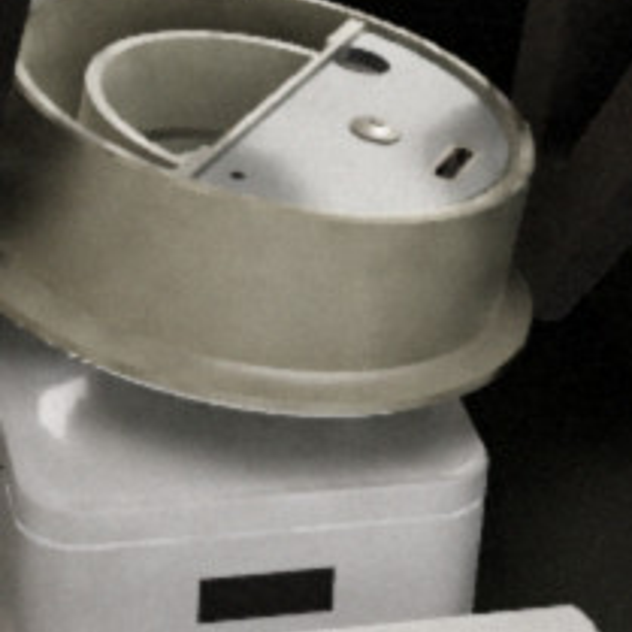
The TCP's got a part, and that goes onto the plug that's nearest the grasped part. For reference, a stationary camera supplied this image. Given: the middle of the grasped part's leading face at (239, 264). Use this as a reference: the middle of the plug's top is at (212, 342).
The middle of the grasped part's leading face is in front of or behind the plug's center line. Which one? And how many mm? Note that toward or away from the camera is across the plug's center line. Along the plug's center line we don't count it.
1.7 mm in front

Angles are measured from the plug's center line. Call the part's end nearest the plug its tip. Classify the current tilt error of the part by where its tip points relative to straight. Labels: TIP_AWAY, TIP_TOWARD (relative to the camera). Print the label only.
TIP_TOWARD

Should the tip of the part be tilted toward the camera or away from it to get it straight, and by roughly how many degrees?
Away from the camera, 2°

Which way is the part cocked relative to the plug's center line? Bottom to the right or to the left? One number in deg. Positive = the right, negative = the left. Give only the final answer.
-8
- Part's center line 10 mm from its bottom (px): (258, 172)
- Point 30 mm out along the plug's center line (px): (222, 66)
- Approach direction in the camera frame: [-0.15, 0.81, 0.56]
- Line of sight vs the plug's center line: 59°
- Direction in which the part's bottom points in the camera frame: [-0.29, 0.81, 0.50]
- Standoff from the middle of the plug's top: 10.0 mm
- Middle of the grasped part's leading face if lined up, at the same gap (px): (215, 254)
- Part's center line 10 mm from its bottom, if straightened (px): (243, 172)
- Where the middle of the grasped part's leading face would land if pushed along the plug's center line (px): (235, 352)
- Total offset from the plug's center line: 2.9 mm
